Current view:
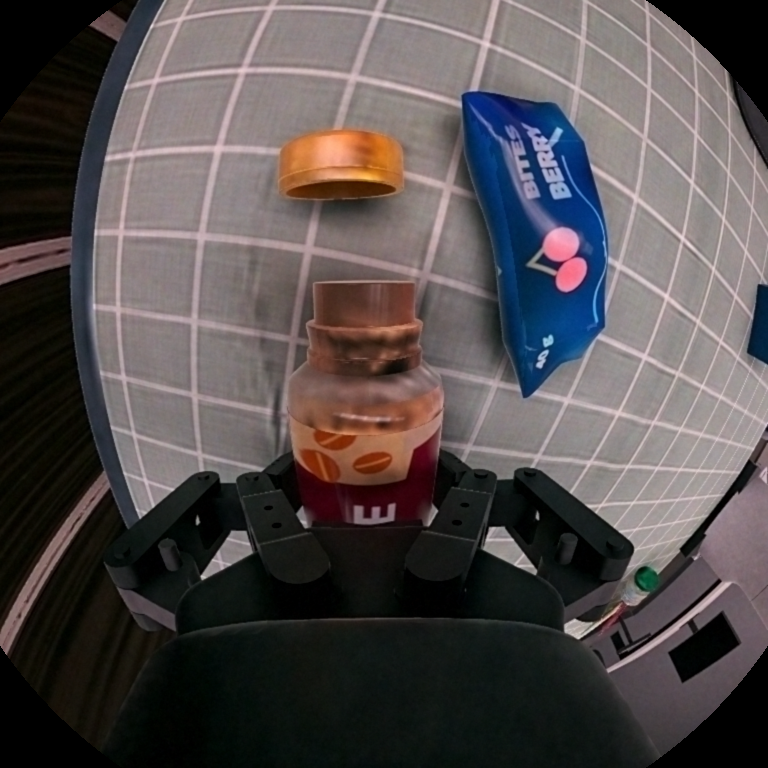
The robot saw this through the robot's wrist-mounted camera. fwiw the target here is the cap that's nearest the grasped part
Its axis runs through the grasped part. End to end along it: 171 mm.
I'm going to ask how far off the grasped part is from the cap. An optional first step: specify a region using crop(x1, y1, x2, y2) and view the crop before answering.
crop(130, 100, 600, 570)
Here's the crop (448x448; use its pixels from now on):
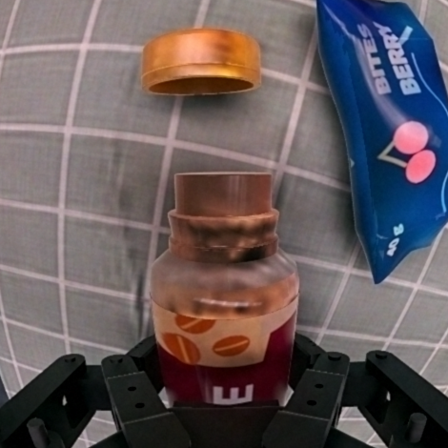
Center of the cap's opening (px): [201, 86]
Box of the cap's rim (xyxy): [148, 76, 253, 94]
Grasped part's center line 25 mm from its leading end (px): [223, 244]
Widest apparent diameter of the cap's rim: 106 px
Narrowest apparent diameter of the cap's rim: 17 px
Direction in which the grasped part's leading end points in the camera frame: [0.01, -0.94, -0.33]
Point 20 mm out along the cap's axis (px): [202, 146]
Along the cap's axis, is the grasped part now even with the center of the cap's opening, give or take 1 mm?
No
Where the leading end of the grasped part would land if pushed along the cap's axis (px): [222, 87]
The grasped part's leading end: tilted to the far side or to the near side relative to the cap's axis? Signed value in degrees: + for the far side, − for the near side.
5
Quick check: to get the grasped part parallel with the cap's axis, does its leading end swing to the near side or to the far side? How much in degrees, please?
Near side, 5°
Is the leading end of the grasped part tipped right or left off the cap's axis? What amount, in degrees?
Right, 1°
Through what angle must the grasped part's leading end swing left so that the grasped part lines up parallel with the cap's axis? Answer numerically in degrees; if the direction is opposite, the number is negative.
1
